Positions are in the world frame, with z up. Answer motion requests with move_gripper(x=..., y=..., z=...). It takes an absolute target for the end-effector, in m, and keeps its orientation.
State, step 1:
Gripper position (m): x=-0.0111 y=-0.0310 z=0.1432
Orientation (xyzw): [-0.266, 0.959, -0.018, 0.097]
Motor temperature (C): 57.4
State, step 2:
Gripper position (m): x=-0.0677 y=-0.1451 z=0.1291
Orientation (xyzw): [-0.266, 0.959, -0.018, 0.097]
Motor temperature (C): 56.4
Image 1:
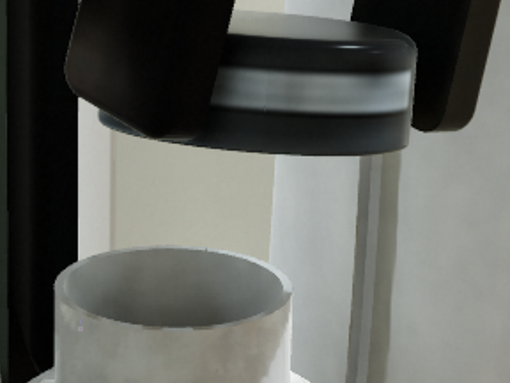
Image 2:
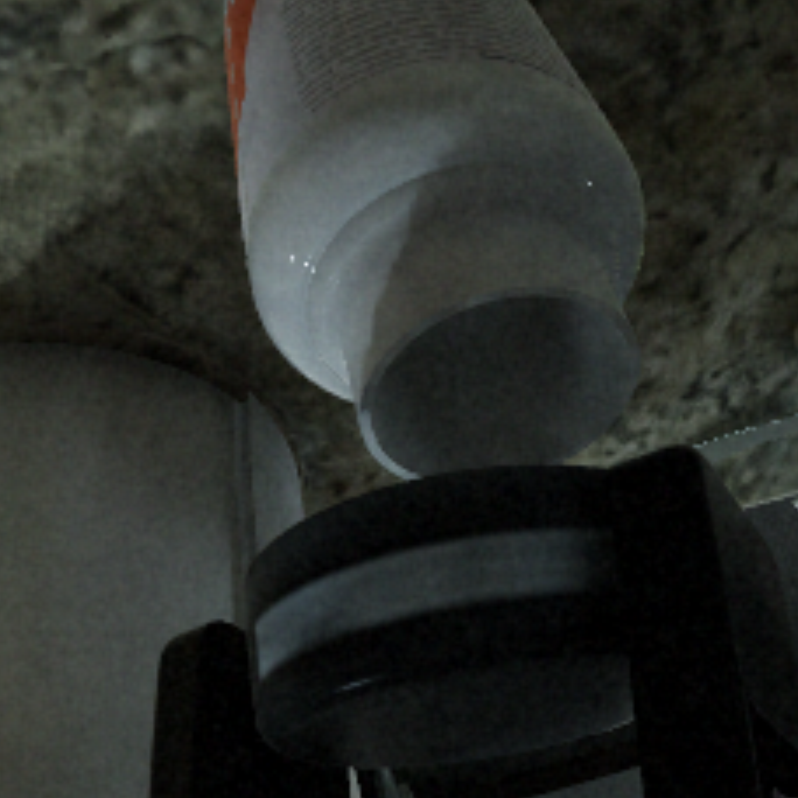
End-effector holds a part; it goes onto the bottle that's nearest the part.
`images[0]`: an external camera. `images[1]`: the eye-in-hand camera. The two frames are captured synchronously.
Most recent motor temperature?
56.4 C

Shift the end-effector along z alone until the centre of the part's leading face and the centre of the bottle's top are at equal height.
move_gripper(x=-0.0677, y=-0.1451, z=0.1065)

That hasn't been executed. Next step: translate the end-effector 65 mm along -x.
move_gripper(x=-0.1327, y=-0.1451, z=0.1291)

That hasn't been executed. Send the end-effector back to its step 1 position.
move_gripper(x=-0.0111, y=-0.0310, z=0.1432)
